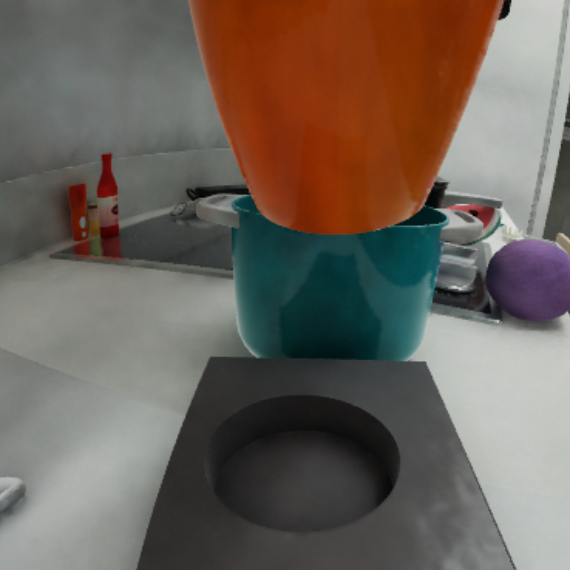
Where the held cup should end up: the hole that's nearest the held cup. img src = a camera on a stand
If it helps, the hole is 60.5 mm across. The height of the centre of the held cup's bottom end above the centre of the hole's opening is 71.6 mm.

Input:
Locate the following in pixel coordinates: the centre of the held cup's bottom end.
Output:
[341, 192]
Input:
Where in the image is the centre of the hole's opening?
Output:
[302, 451]
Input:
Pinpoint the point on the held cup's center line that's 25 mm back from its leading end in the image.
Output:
[341, 113]
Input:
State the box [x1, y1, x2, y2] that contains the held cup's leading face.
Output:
[255, 160, 426, 237]
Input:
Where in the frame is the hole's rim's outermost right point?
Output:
[399, 451]
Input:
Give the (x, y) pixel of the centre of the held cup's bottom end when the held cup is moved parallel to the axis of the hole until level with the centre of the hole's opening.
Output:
[327, 390]
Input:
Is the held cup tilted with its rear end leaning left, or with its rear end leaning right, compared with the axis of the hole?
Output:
Left
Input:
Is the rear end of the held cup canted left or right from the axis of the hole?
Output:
Left
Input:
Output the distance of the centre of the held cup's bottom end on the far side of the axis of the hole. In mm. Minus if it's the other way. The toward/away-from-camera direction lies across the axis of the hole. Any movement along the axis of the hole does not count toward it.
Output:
+33.3
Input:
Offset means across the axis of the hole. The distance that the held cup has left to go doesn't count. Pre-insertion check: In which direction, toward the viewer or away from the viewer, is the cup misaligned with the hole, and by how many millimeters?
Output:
Away from the viewer, 33.3 mm
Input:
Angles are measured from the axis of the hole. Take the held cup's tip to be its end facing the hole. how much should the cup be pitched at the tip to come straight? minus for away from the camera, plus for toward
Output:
+20°
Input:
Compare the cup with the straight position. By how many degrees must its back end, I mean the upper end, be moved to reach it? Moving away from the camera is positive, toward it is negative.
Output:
+20°
